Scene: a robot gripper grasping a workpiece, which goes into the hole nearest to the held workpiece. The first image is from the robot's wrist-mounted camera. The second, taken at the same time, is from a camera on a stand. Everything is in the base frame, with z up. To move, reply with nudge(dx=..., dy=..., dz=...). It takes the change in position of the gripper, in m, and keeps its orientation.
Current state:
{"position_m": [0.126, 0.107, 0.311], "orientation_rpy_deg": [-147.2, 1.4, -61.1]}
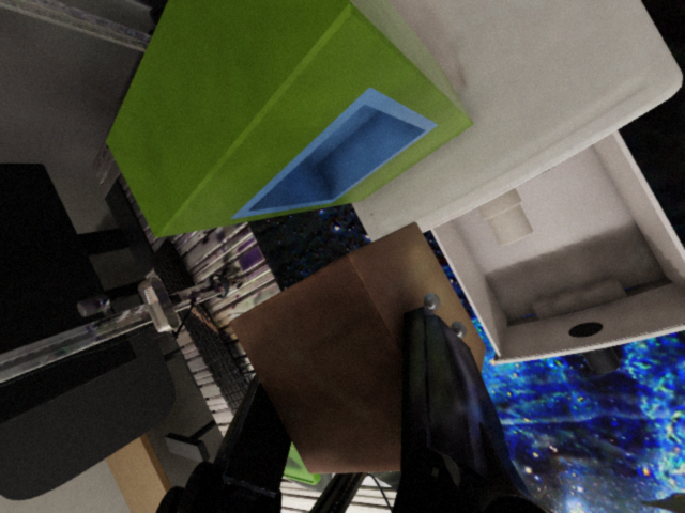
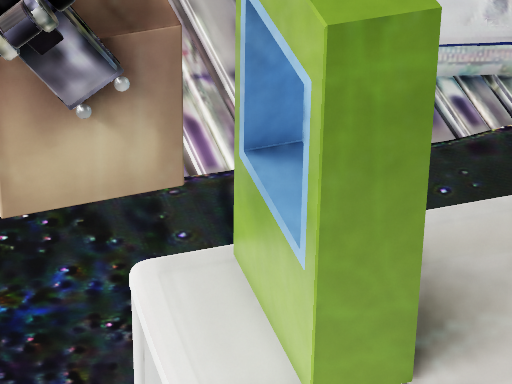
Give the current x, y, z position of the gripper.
[0.126, 0.107, 0.311]
